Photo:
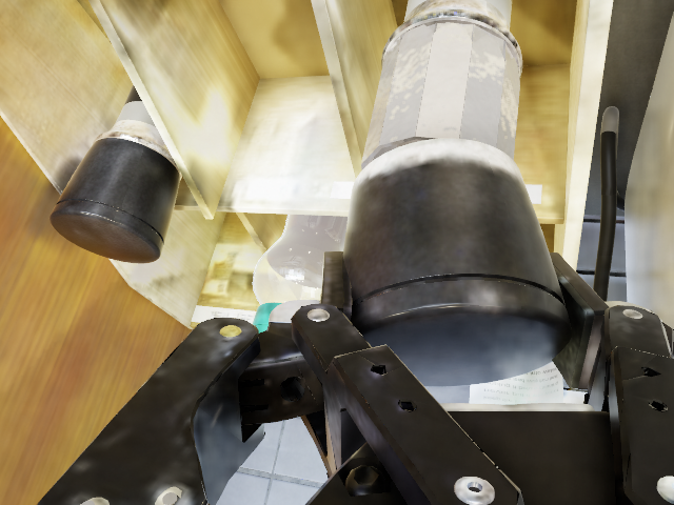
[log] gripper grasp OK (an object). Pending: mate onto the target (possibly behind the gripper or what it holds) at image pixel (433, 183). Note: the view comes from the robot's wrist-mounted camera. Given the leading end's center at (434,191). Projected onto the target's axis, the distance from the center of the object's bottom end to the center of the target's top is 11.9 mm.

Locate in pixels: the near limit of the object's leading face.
(442,136)
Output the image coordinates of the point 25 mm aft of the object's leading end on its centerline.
(441,265)
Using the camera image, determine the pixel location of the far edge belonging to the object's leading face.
(428,234)
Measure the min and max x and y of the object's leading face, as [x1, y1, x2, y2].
[351, 136, 521, 234]
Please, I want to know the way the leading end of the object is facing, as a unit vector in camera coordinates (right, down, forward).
[0.01, -0.87, 0.48]
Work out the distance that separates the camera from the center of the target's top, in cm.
19.4 cm
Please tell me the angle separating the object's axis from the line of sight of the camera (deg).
55
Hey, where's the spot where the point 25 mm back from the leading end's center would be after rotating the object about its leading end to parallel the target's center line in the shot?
(423,266)
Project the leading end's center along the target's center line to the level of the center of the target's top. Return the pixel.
(439,159)
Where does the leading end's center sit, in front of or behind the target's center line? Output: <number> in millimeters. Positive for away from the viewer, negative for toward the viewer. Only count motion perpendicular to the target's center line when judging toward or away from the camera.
-13.9
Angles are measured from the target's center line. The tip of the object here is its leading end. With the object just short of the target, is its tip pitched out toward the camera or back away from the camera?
Back away from the camera
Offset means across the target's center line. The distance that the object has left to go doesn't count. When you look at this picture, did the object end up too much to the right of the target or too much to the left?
right
